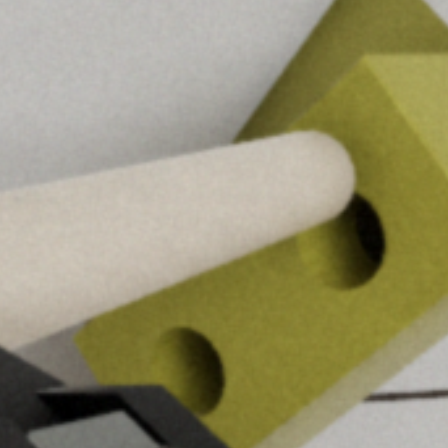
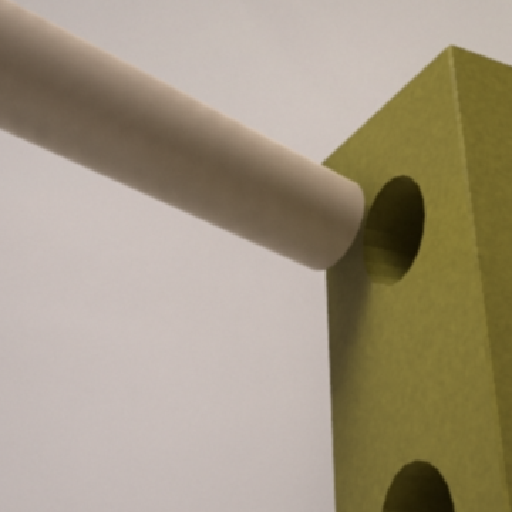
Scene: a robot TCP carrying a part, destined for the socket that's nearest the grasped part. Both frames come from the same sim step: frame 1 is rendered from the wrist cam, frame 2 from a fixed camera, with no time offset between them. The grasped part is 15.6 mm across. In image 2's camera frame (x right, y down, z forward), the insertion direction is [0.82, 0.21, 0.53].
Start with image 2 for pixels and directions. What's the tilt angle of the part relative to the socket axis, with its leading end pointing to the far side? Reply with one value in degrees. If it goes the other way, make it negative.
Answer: +3

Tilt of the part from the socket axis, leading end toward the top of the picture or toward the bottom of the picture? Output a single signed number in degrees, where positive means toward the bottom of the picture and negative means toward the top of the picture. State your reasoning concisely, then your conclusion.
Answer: Leading end at [333, 225]
50 mm back along its center line: [41, 83]
If it were straight, that would be at [10, 155]
The difference has a component of 77.0 px toward the top of the picture
At about 7.44 px/mm, that's 77.0 / 7.44 = 10.3 mm
Its rear end leans asin(10.3 / 50) = 12° that way, so its leading end points toward the bottom of the picture
Final answer: +12

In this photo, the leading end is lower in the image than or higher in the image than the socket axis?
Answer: Lower

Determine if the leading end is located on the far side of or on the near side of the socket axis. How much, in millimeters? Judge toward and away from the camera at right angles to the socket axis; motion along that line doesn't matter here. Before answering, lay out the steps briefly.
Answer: Image 2: leading end at [333, 225], socket at [392, 230]
Image 1: leading end at [310, 177], socket at [340, 239]
Let g be the gap along the axis, d the offset away from image 2's camera, and s the offset downward in image 2
s ≈ 1.2 mm
In image 2 it looks 9.6 mm out along the axis: 0.86 g + 0.52 d = 9.6
In image 1 it looks -11.3 mm across the axis (down is positive): -0.99 d - 0.12 s = -11.3
Solving: g = 4.3 mm, d = 11.3 mm
Final answer: Far side, 11.3 mm
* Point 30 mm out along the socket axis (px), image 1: [235, 264]
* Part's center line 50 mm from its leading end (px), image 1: [176, 218]
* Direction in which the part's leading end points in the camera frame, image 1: [0.26, -0.02, 0.96]
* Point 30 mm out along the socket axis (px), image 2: [211, 190]
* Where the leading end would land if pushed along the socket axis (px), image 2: [356, 230]
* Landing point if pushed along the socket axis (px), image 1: [324, 174]
